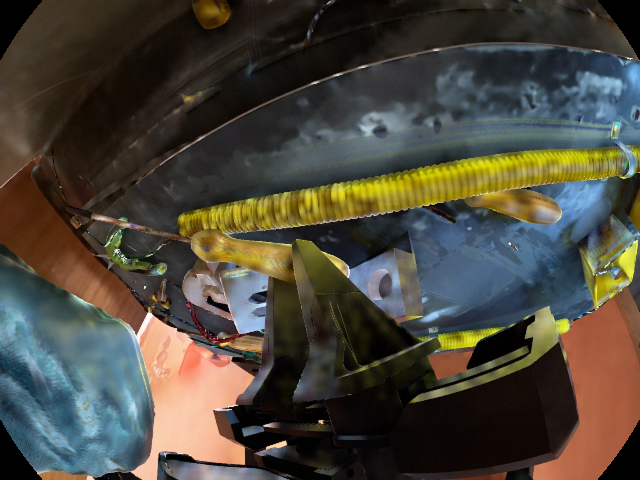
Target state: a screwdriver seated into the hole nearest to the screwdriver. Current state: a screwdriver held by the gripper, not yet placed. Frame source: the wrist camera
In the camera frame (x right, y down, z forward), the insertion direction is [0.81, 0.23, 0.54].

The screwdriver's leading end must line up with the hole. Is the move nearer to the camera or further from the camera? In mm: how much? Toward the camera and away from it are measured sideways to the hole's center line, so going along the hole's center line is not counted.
Further, 2.8 mm
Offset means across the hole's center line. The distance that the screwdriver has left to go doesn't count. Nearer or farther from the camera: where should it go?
farther
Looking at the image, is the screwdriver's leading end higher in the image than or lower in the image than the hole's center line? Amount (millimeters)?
Higher, 2.2 mm
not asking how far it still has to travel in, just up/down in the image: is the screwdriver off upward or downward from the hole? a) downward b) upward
b
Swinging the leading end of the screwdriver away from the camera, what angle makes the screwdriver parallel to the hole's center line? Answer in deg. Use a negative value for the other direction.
0
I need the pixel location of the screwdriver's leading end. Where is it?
(344, 274)
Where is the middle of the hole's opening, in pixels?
(379, 284)
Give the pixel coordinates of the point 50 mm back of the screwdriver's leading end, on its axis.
(266, 259)
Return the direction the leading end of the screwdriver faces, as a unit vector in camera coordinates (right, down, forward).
[0.81, 0.22, 0.55]
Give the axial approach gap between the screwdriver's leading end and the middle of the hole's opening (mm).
35.4 mm
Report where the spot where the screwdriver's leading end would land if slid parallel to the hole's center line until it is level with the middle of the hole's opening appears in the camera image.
(382, 281)
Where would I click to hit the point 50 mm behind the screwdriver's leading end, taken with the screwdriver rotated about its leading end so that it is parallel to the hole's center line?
(266, 257)
